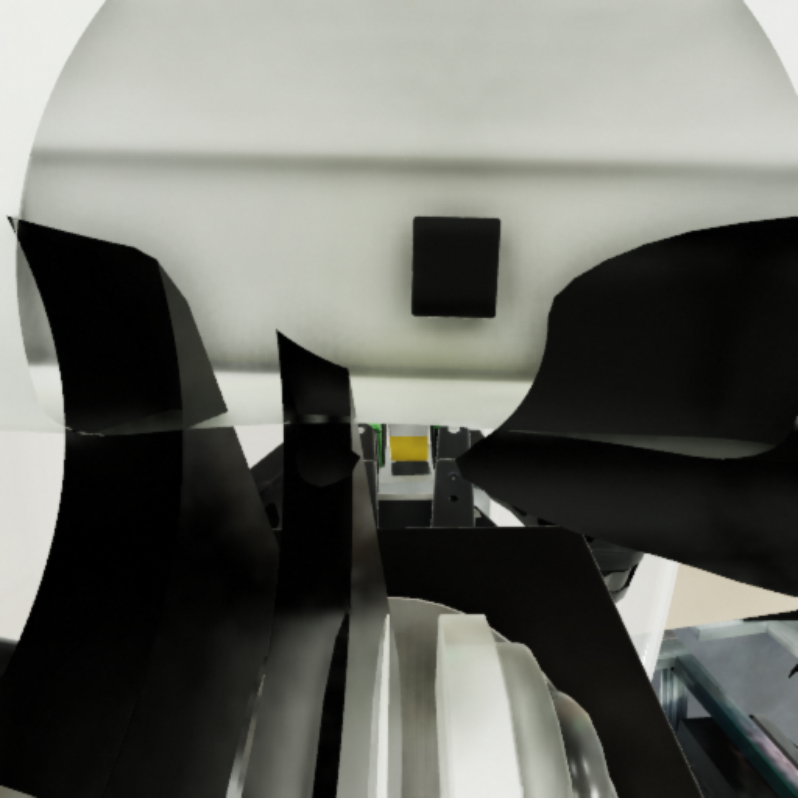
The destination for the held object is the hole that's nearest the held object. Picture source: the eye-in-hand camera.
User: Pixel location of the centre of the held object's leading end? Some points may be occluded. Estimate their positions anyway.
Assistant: (409, 460)
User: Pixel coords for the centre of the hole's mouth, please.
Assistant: (410, 468)
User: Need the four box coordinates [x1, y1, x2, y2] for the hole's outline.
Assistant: [391, 460, 431, 476]
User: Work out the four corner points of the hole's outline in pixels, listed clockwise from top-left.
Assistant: (391, 462), (427, 460), (431, 474), (391, 476)
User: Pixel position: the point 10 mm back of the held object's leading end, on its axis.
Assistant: (409, 441)
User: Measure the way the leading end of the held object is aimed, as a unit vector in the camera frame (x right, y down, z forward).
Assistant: [0.02, 0.99, 0.12]
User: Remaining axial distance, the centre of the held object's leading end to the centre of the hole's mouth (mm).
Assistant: 6 mm
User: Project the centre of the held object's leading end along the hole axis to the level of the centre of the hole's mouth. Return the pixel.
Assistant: (409, 472)
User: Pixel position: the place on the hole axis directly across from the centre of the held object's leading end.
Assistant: (410, 456)
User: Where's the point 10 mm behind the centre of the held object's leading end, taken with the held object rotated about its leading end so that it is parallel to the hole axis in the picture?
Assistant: (409, 441)
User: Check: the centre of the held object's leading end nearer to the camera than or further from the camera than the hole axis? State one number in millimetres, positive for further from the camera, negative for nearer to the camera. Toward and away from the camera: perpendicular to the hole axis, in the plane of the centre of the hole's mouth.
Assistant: -6
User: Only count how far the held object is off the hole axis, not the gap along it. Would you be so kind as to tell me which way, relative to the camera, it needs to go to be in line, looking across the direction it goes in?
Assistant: Away from the camera
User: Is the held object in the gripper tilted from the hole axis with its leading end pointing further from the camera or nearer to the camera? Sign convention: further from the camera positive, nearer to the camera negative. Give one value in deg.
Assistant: -5
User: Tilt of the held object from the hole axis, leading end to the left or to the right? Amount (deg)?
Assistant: 0°
